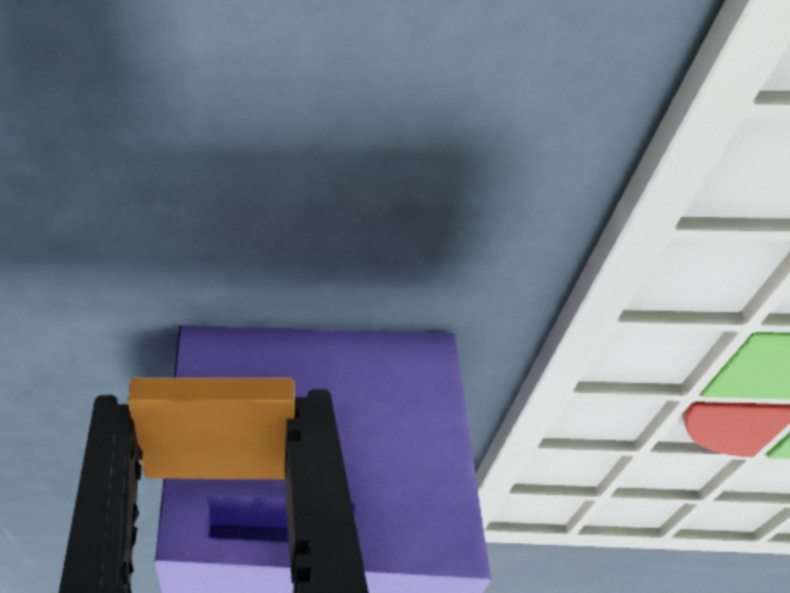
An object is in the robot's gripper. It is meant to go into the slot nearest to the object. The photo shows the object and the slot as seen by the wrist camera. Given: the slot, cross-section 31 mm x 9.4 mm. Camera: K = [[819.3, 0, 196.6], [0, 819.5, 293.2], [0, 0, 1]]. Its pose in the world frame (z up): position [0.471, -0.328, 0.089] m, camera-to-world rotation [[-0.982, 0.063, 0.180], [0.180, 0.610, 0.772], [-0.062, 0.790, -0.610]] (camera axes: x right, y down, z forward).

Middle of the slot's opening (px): [280, 519]
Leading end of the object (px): [217, 468]
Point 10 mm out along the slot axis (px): [282, 499]
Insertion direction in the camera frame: [0.05, 0.61, 0.79]
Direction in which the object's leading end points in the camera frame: [0.06, 0.64, 0.77]
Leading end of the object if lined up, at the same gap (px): [285, 462]
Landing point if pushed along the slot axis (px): [220, 524]
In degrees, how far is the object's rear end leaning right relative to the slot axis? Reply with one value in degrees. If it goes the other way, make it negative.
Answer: -1
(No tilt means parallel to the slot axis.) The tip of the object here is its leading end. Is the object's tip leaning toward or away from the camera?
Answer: It's leaning toward the camera.
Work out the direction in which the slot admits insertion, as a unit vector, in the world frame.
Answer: [0.13, 0.99, 0.00]
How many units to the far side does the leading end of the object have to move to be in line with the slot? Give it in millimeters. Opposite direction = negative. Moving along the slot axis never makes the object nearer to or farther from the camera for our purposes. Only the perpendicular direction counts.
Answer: 1.5
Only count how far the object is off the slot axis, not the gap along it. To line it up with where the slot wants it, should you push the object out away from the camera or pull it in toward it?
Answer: Push out
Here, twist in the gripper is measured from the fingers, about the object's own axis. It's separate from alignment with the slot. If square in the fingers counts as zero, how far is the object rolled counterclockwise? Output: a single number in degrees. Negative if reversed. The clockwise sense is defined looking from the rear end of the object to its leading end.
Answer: -2
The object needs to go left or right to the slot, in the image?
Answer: Right
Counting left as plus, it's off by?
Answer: 12.3 mm
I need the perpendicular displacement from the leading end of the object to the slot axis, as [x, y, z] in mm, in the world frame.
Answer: [-12.1, 1.7, -1.6]
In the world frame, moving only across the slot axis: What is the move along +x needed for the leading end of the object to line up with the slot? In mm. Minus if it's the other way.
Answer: -12.1
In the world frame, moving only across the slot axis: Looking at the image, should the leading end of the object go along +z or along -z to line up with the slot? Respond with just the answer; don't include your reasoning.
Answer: -z
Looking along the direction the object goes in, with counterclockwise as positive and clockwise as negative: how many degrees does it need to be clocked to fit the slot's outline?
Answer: -2°
